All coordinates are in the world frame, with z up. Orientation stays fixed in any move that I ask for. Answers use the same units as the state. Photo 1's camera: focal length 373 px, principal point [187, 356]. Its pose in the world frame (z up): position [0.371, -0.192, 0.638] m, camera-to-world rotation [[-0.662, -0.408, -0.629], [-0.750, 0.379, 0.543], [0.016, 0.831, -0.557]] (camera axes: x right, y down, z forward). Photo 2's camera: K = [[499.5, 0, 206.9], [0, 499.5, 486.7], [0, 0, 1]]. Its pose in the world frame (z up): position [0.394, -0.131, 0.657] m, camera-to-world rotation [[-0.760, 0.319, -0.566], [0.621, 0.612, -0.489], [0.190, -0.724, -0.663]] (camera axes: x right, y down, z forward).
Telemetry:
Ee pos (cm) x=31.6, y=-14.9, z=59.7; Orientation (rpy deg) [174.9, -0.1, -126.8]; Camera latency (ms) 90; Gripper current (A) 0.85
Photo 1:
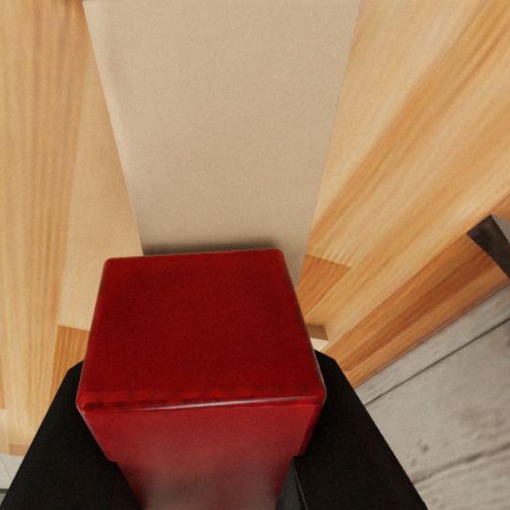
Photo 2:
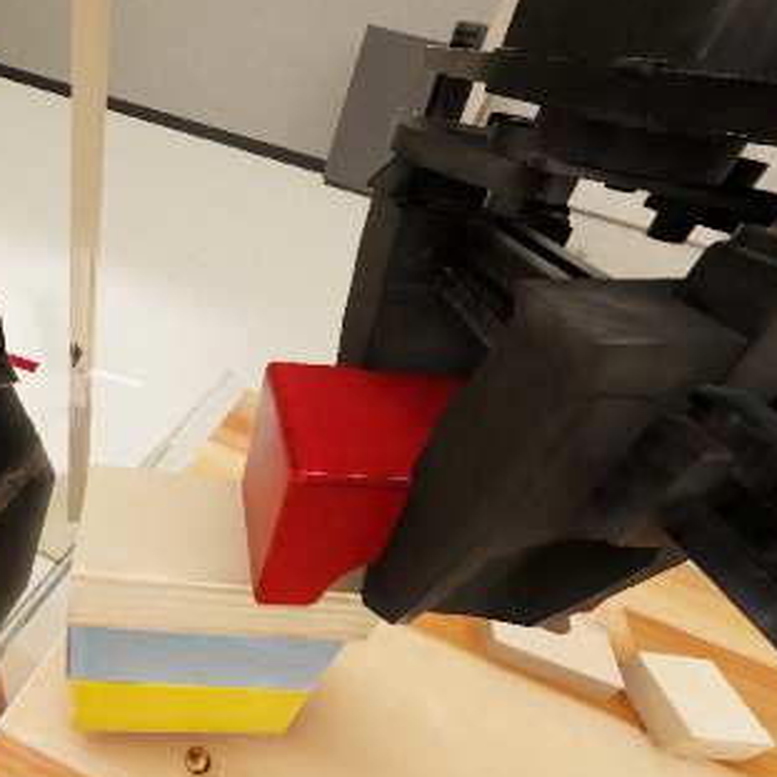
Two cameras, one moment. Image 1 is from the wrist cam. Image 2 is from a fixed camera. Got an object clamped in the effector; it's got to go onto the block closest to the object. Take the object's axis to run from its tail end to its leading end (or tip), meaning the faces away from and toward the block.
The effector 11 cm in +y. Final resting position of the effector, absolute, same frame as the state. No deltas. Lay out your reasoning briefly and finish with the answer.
Now at x=31.6, y=-14.9, z=59.7
Move by x=0.0, y=11.0, z=0.0
x: 31.6 + 0.0 = 31.6
y: -14.9 + 11.0 = -3.9
z: 59.7 + 0.0 = 59.7
Answer: x=31.6, y=-3.9, z=59.7
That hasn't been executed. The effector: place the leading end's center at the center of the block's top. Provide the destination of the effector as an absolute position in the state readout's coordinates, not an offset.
x=33.8, y=-17.2, z=59.2
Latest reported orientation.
[174.9, -0.1, -126.8]
